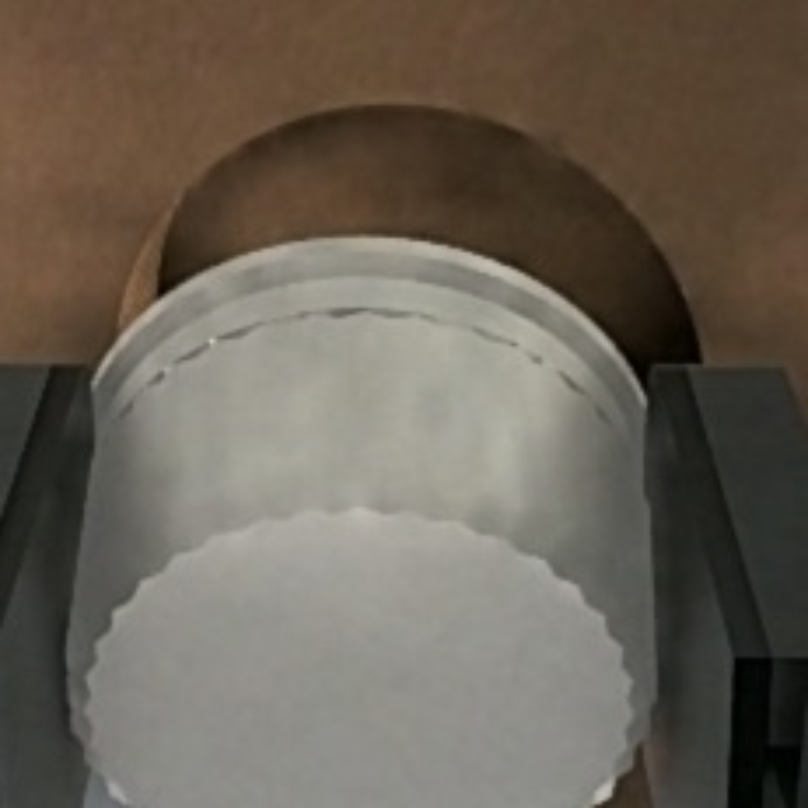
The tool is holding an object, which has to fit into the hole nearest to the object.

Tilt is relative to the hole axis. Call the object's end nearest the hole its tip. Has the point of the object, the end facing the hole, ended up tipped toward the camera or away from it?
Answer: Toward the camera
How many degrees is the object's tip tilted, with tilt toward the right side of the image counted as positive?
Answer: -12.7°
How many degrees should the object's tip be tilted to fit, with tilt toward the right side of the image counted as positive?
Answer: 12.7°
